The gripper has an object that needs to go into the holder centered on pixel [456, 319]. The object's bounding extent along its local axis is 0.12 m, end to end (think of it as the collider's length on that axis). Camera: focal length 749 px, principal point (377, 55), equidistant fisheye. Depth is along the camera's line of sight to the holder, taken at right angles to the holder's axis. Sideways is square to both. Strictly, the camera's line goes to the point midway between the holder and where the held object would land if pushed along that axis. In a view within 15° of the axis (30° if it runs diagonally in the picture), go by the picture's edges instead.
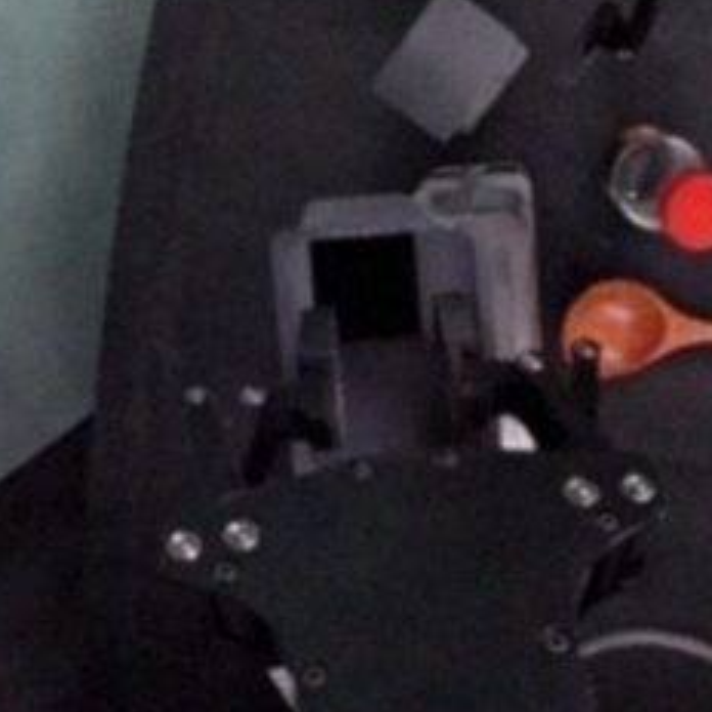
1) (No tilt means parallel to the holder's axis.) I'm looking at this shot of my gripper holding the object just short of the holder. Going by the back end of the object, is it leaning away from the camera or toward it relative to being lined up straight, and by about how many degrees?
Toward the camera, 11°

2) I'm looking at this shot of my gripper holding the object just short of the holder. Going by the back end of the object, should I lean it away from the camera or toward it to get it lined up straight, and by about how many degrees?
Away from the camera, 11°

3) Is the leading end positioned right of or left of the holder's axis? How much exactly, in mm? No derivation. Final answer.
Left, 42 mm

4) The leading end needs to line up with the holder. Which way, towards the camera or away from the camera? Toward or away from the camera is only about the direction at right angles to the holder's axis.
Away

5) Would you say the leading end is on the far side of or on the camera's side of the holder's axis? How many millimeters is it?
Camera's side, 5 mm

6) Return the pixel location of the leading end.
(363, 270)

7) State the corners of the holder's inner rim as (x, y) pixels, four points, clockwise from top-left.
(394, 249), (508, 242), (516, 386), (406, 389)

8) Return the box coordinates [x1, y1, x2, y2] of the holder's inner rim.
[394, 242, 516, 389]

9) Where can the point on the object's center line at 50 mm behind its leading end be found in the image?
(371, 295)

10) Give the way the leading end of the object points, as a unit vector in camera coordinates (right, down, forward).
[-0.07, 0.11, 0.99]

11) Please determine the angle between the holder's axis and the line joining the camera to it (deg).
19°

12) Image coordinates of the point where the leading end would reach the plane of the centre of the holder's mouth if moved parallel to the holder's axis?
(370, 262)
